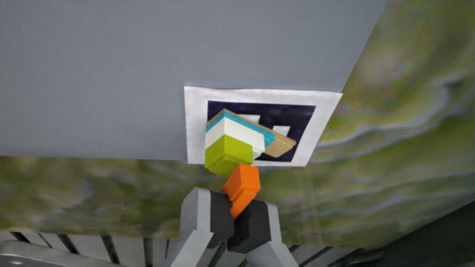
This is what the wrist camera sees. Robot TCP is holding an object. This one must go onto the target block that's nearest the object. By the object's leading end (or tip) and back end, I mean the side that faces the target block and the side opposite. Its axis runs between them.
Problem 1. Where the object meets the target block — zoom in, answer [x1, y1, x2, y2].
[170, 150, 270, 250]
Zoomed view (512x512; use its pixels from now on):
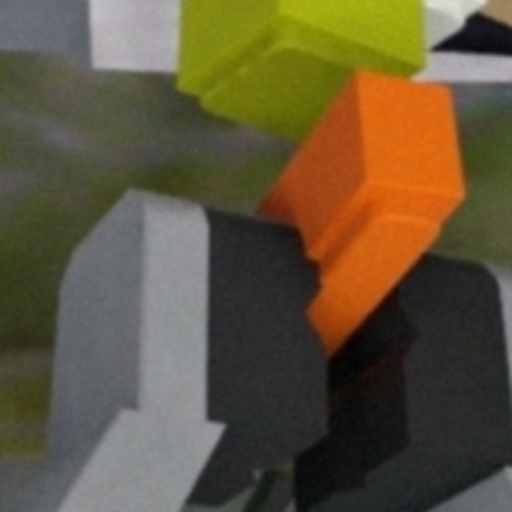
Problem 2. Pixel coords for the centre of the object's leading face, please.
(321, 185)
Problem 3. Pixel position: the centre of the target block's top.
(300, 98)
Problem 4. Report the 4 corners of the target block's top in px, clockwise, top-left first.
(189, 108), (282, 39), (413, 89), (316, 151)
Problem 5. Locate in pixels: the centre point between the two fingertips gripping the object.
(304, 246)
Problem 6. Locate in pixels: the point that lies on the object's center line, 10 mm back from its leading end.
(330, 298)
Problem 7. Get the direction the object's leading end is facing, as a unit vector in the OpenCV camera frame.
[-0.07, -0.75, 0.65]
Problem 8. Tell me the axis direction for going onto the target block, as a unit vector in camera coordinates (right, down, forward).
[-0.02, -0.81, 0.59]
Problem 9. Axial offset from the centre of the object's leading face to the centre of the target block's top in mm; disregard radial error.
10.0 mm
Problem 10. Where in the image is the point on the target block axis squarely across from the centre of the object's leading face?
(301, 204)
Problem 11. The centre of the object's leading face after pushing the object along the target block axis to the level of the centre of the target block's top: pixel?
(320, 78)
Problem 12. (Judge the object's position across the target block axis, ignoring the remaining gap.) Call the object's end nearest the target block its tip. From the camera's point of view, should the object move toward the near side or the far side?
Toward the far side.
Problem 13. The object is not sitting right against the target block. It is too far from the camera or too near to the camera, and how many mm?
Too near to the camera, by 3.4 mm.
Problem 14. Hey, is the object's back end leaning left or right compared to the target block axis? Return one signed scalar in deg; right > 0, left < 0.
3
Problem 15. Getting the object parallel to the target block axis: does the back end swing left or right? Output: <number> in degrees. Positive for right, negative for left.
-3
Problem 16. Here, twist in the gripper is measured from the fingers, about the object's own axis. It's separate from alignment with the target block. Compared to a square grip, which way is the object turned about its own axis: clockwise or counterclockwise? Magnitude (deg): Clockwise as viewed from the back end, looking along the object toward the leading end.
counterclockwise, 6 deg
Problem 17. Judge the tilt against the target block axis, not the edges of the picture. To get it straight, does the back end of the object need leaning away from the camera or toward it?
Away from the camera
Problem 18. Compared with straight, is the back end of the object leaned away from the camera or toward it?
Toward the camera
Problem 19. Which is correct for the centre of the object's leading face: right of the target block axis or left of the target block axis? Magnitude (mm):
right, 1.7 mm
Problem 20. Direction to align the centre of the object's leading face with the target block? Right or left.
left
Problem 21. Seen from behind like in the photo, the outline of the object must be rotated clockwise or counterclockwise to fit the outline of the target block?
clockwise
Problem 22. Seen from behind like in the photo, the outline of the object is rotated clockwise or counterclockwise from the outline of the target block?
counterclockwise
